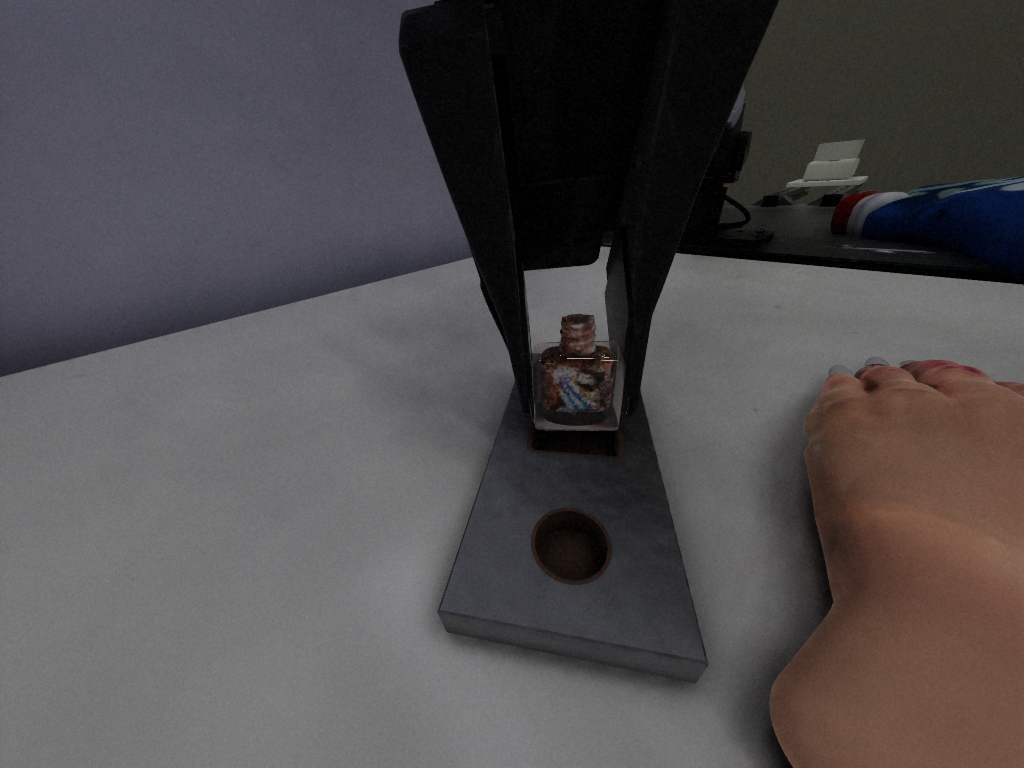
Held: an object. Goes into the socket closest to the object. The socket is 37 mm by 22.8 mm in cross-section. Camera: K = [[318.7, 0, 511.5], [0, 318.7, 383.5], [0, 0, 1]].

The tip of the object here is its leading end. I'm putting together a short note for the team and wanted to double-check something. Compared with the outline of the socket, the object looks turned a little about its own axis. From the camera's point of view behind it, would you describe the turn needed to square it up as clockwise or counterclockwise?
Clockwise

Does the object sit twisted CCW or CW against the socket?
It sits twisted 5° CCW.

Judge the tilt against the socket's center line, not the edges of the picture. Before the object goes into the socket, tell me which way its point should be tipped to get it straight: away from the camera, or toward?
Away

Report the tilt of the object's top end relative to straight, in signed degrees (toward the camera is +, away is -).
-2°

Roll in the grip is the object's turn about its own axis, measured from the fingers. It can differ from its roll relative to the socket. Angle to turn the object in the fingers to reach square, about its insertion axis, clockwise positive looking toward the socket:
-2°

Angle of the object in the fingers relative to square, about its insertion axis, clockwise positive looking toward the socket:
+2°

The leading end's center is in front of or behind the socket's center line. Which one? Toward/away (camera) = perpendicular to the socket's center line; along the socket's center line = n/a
behind

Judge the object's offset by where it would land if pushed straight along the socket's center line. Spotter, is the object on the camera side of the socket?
No

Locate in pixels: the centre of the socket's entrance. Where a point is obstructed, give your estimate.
(574, 434)

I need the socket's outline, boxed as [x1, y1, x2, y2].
[530, 416, 620, 456]

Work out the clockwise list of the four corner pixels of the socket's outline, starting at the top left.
(537, 416), (616, 420), (620, 456), (530, 449)

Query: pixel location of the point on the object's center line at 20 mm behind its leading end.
(576, 378)

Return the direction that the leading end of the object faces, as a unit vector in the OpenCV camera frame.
[0.08, 0.85, 0.52]

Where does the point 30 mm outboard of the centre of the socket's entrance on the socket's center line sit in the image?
(577, 378)

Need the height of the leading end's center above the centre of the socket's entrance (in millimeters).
8.3

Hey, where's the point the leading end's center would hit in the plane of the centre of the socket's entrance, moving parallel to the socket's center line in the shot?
(574, 432)

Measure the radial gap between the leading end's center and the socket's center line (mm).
1.8

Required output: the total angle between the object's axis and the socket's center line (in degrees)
2
